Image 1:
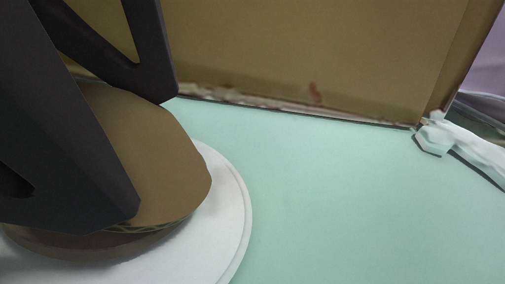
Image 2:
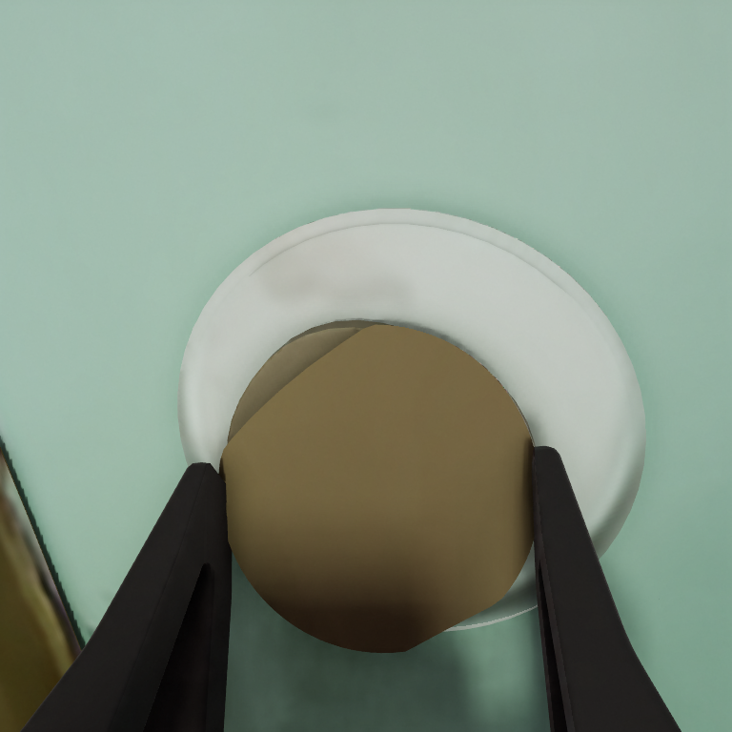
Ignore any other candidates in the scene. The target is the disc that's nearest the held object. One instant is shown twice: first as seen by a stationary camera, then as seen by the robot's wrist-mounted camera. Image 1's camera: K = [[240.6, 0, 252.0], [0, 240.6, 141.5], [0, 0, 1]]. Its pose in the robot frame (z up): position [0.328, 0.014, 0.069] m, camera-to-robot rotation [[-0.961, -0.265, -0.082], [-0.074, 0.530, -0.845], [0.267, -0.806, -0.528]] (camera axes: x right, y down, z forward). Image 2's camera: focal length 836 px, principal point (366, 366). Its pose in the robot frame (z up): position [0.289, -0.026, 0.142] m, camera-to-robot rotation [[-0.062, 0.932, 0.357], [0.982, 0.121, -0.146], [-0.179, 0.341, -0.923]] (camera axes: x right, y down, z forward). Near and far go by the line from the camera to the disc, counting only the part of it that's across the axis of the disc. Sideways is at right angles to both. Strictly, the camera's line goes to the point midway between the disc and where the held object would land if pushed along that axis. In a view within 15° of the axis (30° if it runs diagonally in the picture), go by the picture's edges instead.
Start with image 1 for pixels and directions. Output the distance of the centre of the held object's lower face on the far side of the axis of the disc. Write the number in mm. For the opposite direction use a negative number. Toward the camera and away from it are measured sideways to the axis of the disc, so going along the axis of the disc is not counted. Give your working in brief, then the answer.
Image 1: leading end at (128, 149), disc at (119, 169)
Image 2: leading end at (376, 486), disc at (378, 475)
Let g be the gap along the axis, d the offset away from image 1's camera, and s the offset to the right in image 1
s ≈ 2.5 mm
In image 1 it looks 5.7 mm out along the axis: 0.74 g + 0.67 d - 0.01 s = 5.7
In image 2 it looks 0.2 mm across the axis (right is positive): -0.75 d - 0.67 s = 0.2
Solving: g = 10.0 mm, d = -2.5 mm
So: -2.5
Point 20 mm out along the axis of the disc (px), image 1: (118, 115)
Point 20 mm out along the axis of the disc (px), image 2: (357, 534)
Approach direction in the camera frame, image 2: [0.18, -0.34, 0.92]
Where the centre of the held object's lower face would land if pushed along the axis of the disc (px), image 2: (385, 459)
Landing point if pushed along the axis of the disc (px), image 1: (129, 174)
